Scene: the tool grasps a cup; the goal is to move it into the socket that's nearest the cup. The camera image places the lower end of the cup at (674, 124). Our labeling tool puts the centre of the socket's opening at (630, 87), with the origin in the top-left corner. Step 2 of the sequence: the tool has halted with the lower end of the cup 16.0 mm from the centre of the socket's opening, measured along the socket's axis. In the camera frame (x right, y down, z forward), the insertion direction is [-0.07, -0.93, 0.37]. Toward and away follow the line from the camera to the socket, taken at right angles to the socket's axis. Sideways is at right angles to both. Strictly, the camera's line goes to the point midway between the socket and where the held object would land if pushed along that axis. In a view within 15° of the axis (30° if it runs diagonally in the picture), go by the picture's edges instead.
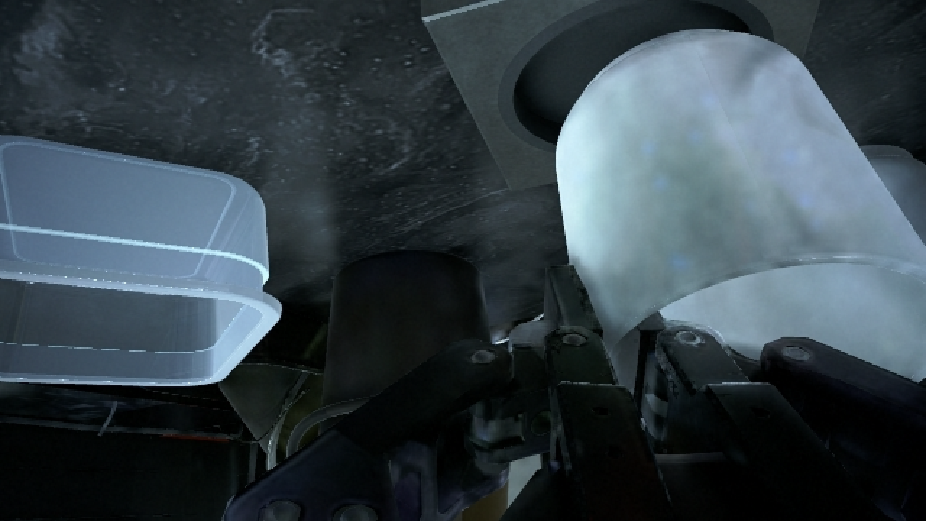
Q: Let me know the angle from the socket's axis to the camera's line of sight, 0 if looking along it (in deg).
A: 56
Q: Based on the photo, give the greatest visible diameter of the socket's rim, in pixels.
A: 251
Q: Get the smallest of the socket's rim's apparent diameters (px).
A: 138
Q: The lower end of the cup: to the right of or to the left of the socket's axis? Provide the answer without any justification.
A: Right
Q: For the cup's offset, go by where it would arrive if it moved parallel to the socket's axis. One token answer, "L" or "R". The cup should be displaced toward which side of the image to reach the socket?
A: L
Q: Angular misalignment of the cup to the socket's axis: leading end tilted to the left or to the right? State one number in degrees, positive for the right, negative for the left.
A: -4
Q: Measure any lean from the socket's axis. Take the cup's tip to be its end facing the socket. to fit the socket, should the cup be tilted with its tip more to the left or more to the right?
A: right
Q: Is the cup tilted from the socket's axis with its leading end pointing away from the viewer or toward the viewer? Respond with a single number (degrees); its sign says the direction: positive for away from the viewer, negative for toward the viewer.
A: 19
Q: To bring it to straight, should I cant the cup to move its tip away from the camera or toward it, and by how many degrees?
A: Tip toward the camera, 19°
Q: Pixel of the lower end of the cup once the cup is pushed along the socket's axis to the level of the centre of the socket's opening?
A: (664, 82)
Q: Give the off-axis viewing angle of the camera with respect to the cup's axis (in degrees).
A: 41
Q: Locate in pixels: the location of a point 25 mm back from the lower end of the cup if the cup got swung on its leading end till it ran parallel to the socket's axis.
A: (689, 195)
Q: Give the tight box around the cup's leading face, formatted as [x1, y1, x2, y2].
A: [567, 26, 786, 201]
